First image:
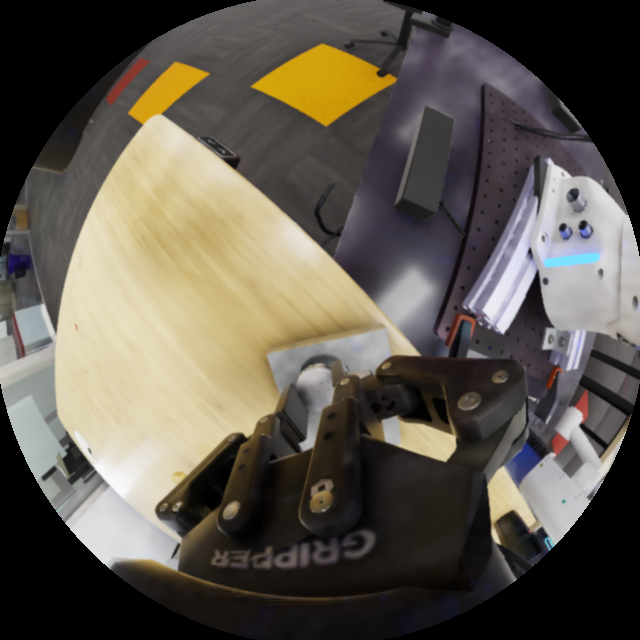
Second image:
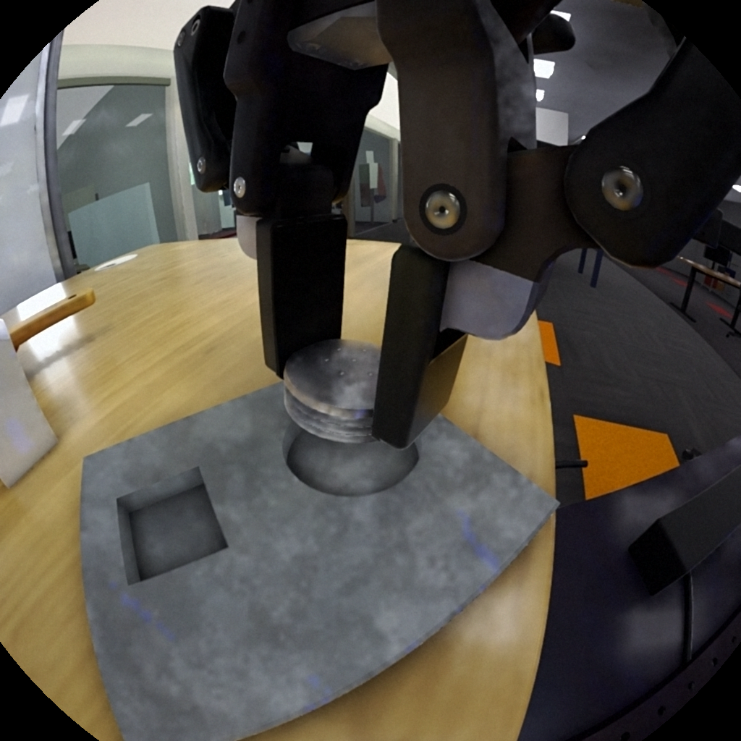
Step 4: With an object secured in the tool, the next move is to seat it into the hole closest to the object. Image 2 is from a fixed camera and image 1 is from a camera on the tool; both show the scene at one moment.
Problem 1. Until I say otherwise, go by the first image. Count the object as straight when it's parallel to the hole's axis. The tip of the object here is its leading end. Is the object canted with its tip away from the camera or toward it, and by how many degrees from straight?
Tip away from the camera, 8°
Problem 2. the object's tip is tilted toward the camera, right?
no
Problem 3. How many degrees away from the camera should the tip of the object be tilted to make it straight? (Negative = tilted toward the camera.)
-8°
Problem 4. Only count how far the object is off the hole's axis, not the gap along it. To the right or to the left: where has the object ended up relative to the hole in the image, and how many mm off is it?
To the left, 1.9 mm
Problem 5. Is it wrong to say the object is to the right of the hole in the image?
Yes
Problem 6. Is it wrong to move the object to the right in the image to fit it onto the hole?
No
